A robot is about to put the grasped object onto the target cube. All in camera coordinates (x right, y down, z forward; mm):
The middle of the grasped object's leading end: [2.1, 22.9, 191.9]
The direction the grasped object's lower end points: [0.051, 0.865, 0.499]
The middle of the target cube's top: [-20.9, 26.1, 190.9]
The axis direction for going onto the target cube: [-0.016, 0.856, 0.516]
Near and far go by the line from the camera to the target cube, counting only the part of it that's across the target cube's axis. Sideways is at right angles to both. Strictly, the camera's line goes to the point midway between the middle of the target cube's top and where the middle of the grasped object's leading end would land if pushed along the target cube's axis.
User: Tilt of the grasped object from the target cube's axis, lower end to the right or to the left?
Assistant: Right

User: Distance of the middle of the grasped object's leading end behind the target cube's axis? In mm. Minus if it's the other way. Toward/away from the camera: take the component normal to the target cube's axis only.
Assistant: +1.4

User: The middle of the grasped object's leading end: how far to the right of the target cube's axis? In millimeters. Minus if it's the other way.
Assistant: +23.1

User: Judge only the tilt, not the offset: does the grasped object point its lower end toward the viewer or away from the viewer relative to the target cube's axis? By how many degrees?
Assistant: 1° toward
